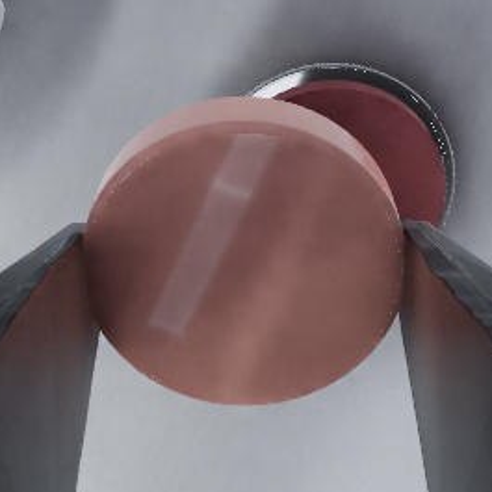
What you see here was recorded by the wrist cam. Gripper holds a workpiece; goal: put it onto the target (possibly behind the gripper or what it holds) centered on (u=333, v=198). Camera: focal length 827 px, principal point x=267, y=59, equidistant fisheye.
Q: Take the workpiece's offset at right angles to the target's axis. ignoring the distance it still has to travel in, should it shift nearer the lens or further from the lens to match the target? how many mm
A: further from the lens, 3.6 mm
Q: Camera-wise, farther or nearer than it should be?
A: Nearer
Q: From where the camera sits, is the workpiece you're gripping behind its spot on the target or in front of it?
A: In front
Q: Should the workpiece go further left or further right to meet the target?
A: right
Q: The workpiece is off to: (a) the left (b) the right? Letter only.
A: a
